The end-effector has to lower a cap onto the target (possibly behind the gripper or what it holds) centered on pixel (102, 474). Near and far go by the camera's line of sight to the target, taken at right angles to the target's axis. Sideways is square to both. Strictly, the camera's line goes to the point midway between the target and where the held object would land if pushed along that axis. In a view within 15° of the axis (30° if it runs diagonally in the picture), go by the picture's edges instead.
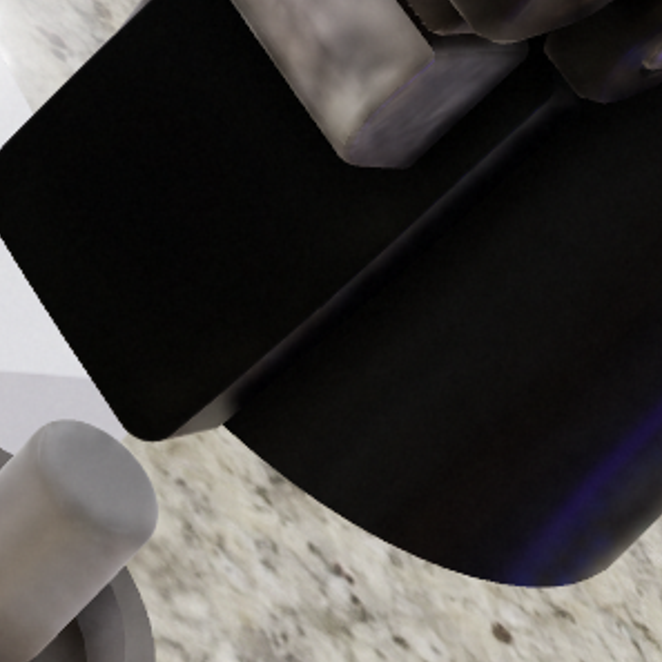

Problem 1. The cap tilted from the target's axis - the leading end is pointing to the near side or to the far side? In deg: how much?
near side, 1 degree
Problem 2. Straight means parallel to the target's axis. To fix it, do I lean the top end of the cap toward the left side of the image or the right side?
Right side
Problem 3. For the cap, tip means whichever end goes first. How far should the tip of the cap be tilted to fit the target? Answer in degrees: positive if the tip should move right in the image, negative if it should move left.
-3°
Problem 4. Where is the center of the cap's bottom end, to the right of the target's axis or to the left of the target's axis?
right
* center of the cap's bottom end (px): [349, 304]
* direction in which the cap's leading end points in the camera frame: [-0.52, 0.73, 0.43]
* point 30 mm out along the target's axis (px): [341, 220]
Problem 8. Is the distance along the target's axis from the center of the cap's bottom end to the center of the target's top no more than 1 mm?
no
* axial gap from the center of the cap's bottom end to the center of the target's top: 24.4 mm
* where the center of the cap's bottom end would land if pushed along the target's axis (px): [156, 504]
